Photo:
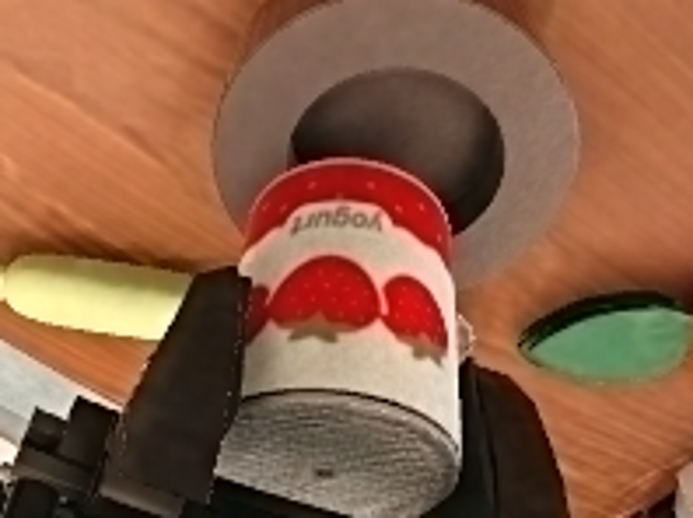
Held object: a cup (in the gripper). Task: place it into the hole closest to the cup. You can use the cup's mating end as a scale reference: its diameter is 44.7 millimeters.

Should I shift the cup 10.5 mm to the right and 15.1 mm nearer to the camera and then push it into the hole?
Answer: No. Tilt the cup's tail end 2.4° to the right and 4.5° nearer to the camera, pivoting on its leading end. Then make that move, and guide it straight in.
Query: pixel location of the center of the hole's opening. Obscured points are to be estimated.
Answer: [396, 166]
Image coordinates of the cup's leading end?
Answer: [349, 235]
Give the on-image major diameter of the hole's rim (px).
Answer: 219
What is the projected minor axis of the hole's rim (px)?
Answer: 183
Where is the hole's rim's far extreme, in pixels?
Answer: [395, 251]
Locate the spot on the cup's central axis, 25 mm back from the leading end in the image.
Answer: [341, 319]
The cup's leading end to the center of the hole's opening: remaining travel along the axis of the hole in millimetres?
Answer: 4.5 mm
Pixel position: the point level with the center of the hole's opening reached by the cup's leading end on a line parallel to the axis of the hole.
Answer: [349, 222]
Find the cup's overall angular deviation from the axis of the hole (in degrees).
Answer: 5.1
